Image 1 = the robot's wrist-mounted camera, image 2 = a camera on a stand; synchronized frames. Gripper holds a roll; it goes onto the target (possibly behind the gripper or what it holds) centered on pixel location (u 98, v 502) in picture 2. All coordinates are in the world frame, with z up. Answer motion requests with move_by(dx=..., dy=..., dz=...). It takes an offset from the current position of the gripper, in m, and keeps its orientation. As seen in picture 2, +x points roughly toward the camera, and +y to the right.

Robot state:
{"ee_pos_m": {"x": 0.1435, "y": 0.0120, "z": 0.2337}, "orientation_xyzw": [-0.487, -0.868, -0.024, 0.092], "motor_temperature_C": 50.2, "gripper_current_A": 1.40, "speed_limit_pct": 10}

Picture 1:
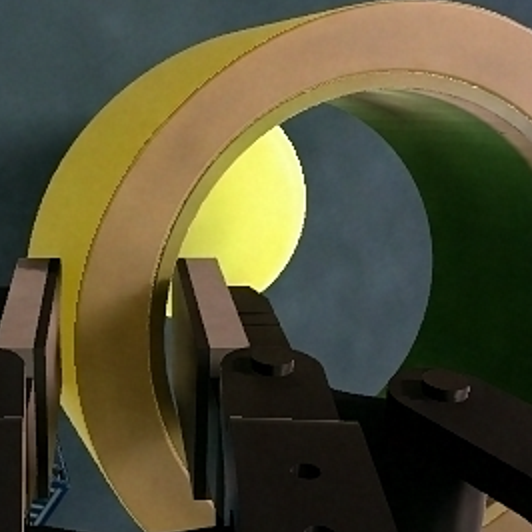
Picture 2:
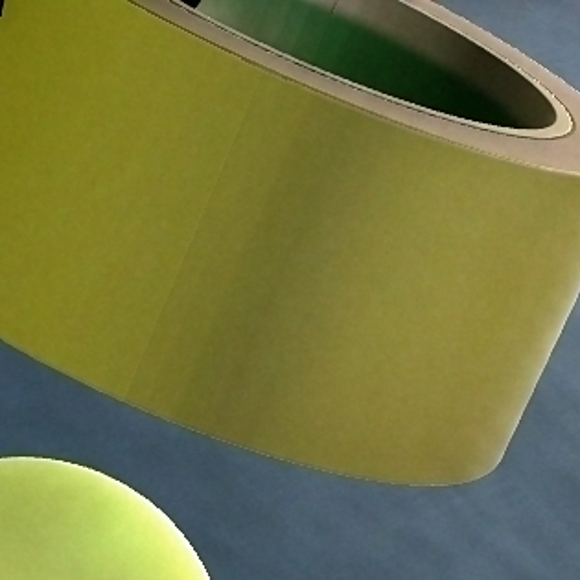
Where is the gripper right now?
{"x": 0.1435, "y": 0.0120, "z": 0.2337}
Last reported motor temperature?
50.2 C
